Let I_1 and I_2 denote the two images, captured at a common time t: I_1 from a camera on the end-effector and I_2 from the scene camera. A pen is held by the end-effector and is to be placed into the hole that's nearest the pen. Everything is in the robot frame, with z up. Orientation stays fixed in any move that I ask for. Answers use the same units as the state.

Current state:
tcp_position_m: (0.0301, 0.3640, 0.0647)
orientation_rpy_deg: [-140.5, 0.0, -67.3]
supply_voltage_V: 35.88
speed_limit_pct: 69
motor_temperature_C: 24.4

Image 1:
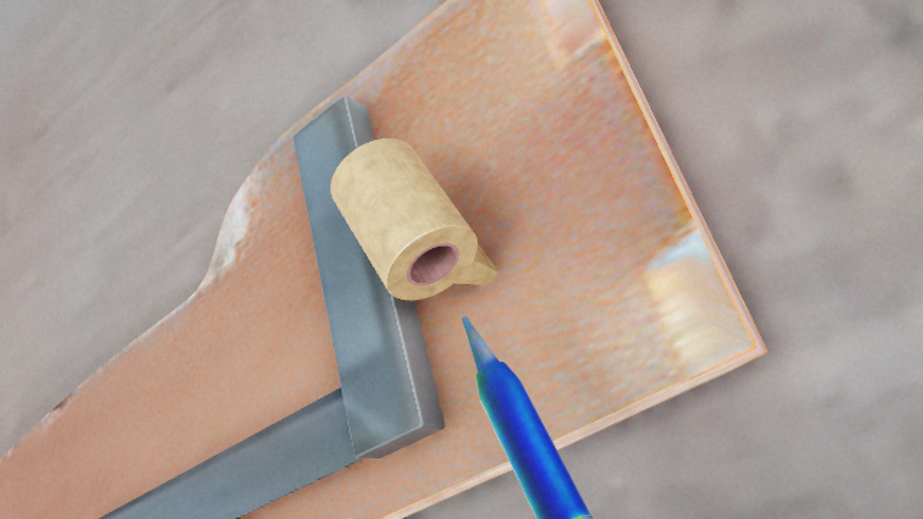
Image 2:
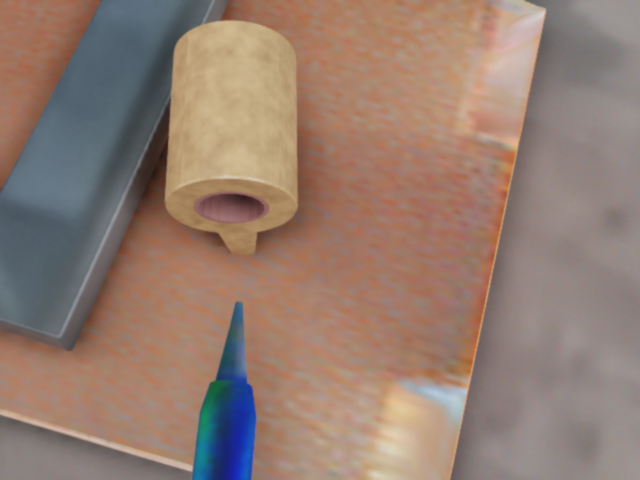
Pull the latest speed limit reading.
69%

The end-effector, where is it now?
(0.0301, 0.3640, 0.0647)
